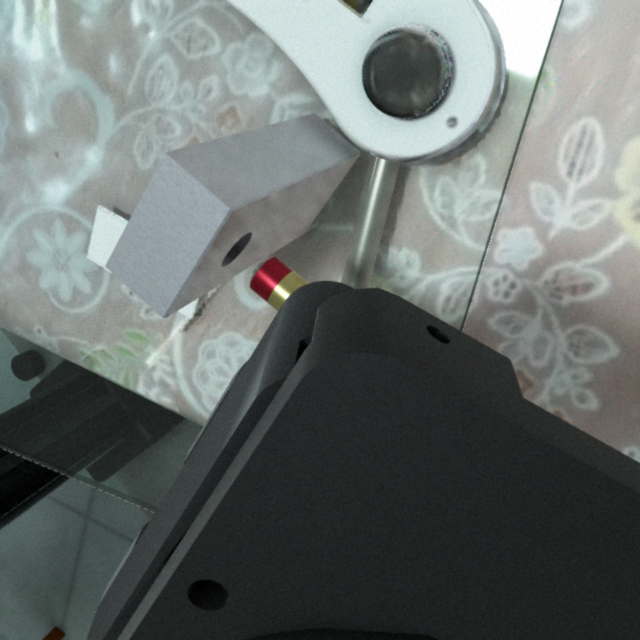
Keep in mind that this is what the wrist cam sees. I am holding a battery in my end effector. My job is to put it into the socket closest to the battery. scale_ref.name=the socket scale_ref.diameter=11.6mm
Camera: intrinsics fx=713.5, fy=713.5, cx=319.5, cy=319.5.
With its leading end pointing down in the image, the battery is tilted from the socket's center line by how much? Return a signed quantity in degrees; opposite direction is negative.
1

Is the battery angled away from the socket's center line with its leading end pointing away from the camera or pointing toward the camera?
Away

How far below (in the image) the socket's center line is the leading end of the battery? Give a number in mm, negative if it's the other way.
0.0

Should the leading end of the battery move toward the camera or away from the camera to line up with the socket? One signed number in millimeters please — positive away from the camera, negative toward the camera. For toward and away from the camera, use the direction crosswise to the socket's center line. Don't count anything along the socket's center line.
5.2

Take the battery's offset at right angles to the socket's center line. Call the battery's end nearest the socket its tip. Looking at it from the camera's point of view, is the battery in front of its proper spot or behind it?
front

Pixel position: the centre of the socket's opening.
(236, 249)

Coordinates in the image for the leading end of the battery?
(257, 267)

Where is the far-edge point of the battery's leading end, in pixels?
(261, 270)

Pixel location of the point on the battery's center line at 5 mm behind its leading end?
(272, 280)

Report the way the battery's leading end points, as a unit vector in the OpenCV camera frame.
[-0.76, -0.63, 0.14]

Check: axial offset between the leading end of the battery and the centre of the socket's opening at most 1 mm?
No

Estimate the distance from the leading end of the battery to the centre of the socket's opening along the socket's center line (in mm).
8.2 mm

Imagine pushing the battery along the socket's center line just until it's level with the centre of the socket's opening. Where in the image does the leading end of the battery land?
(233, 246)

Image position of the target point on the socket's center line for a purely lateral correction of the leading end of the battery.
(260, 270)
